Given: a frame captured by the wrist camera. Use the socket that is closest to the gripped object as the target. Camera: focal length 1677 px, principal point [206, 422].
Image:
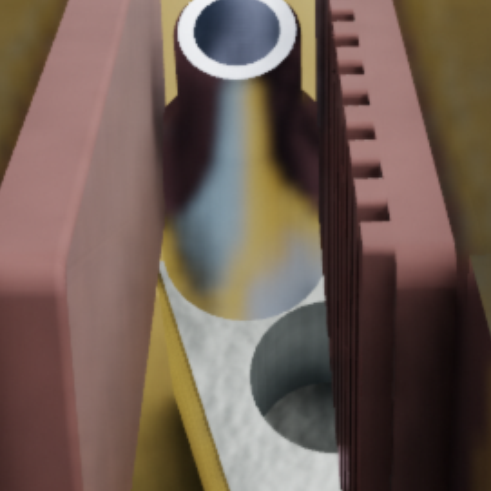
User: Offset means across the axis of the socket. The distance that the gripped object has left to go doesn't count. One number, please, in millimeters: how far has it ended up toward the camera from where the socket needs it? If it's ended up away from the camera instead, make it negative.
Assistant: -1 mm
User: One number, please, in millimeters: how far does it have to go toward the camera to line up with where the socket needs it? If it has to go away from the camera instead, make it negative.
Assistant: +1 mm
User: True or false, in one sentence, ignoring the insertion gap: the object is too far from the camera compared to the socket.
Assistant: True, it is too far from the camera.
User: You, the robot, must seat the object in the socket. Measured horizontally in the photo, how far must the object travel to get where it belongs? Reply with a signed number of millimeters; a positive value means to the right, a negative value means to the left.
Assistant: +7 mm
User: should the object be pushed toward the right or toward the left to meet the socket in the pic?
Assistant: toward the right
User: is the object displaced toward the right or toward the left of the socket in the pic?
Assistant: toward the left
